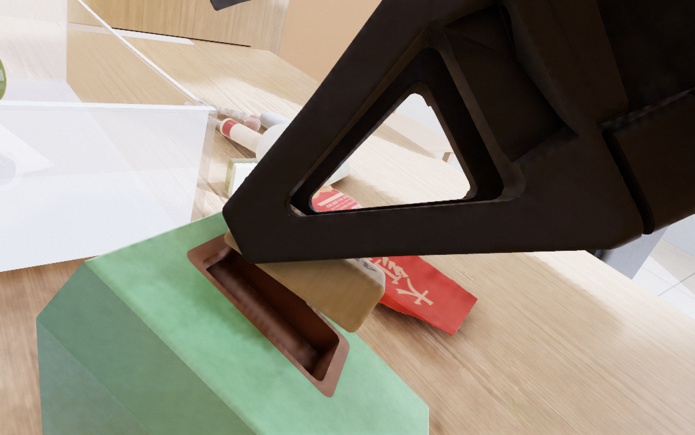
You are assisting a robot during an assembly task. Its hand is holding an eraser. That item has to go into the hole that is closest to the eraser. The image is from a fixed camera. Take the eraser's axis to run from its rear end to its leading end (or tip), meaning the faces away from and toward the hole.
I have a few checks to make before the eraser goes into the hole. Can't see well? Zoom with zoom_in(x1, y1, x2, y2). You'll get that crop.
zoom_in(190, 135, 490, 435)
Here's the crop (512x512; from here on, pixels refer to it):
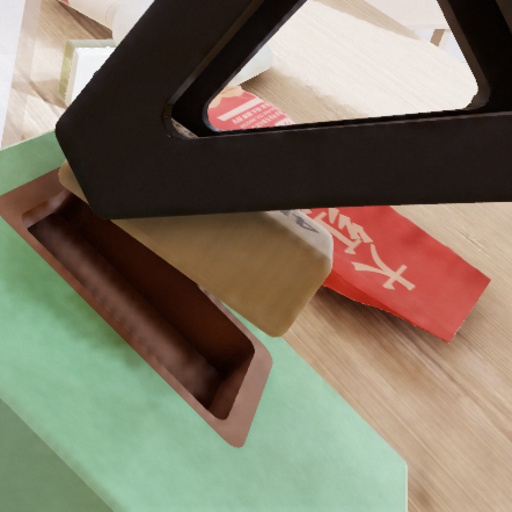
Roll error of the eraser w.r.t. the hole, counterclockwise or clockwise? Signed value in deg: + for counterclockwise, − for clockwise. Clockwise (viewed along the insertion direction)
-1
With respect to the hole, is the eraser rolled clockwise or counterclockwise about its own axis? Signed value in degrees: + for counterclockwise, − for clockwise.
-1
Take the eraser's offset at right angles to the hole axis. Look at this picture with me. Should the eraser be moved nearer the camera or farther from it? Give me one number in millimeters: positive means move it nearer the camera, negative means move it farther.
+2.7 mm
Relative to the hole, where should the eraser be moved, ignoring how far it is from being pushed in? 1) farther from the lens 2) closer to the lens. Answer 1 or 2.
2
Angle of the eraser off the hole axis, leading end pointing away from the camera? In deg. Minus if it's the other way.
-8
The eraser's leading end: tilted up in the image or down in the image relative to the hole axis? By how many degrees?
10 degrees down
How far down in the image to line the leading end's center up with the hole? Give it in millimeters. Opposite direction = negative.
+1.3
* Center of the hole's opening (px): [149, 288]
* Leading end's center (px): [180, 246]
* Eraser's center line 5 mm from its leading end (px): [198, 220]
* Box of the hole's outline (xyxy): [15, 176, 257, 426]
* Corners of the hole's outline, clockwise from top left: [15, 217], [88, 176], [257, 346], [224, 426]
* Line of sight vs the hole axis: 63 degrees
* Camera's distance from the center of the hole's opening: 12.4 cm
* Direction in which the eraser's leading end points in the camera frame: [-0.58, 0.81, 0.08]
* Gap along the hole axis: 7.2 mm
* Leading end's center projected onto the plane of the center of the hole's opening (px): [149, 277]
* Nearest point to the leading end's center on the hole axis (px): [180, 257]
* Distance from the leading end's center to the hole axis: 3.0 mm
